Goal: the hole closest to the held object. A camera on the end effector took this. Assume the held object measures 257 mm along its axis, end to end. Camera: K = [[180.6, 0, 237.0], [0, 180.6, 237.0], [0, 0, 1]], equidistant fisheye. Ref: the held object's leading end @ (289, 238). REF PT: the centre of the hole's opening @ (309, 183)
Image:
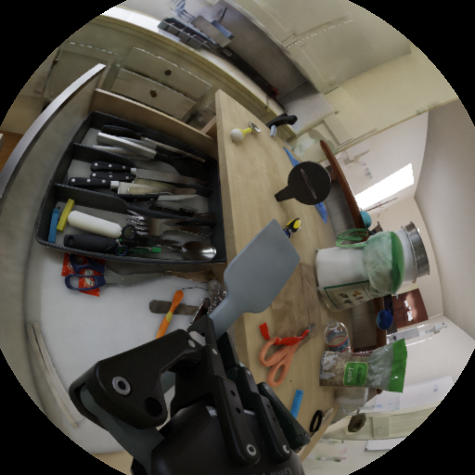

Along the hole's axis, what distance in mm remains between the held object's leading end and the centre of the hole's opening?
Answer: Hard to tell from nearly end-on: roughly 201 to 241 mm. A side view would help.
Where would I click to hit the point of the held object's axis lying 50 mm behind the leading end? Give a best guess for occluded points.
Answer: (258, 277)
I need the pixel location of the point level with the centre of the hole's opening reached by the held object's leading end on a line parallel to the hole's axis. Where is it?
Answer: (314, 187)
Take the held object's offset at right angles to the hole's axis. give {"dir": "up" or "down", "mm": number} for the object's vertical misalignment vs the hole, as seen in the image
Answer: {"dir": "down", "mm": 5.5}
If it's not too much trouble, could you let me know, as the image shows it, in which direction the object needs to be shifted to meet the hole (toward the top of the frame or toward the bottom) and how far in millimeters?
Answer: Toward the top of the frame, 5.5 mm
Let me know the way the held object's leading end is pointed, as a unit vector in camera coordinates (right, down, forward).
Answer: [0.64, -0.66, 0.39]
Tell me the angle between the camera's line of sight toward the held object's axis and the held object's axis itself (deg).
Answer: 56.7°
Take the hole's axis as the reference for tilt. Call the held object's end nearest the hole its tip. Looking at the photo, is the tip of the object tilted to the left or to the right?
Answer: To the right.
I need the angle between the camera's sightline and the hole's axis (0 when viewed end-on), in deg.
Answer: 13.6°
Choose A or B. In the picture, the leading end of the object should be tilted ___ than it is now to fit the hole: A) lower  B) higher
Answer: A
